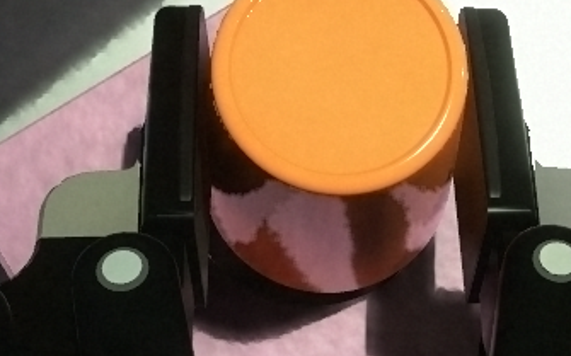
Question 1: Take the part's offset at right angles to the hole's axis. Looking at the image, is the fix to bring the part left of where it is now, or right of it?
The fix is to bring it left.
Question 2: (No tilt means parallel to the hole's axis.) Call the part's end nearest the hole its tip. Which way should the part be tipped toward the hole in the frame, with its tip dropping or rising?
rising
